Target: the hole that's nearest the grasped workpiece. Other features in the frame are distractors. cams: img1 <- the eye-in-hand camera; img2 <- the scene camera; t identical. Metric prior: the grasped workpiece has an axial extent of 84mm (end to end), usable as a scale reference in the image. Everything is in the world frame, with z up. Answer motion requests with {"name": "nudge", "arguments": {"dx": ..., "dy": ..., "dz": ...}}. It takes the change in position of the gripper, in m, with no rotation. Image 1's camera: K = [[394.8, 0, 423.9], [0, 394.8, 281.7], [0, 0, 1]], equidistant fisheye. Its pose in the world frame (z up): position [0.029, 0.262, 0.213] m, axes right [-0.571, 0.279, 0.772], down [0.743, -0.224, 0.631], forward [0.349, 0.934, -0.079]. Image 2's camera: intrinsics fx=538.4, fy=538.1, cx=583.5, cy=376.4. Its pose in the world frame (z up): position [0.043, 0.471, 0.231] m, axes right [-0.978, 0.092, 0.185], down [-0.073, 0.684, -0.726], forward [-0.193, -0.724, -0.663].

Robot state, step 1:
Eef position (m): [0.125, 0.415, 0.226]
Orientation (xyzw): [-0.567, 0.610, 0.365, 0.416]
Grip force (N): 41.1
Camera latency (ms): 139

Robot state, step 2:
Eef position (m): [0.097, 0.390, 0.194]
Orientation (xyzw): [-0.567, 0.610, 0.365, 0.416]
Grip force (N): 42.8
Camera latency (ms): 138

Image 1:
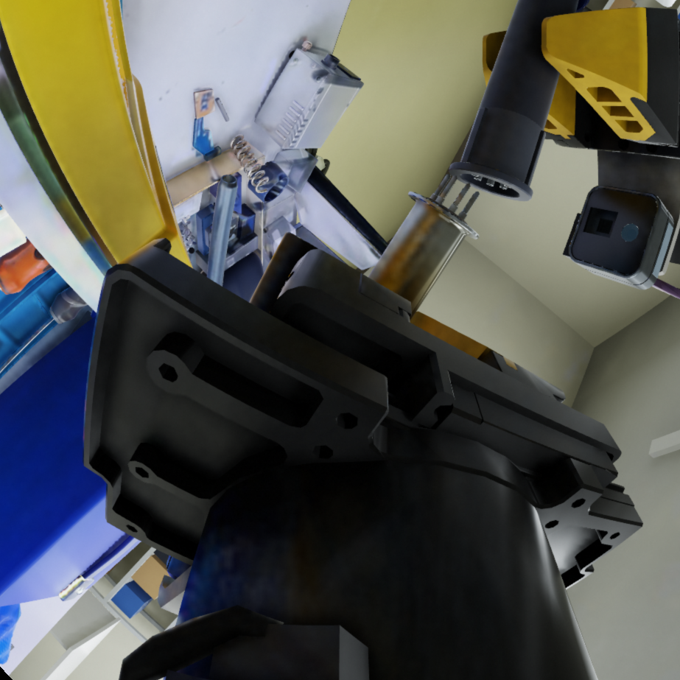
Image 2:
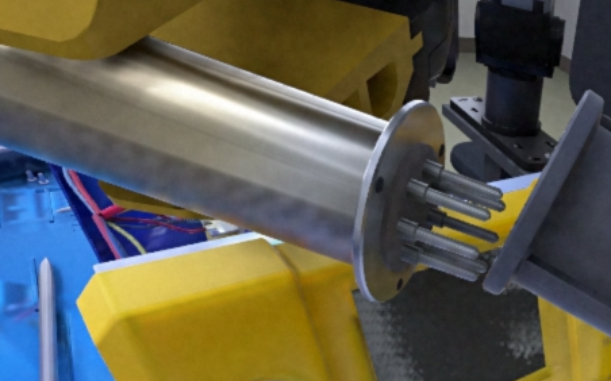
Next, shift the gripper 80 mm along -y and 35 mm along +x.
{"name": "nudge", "arguments": {"dx": 0.035, "dy": -0.080, "dz": 0.000}}
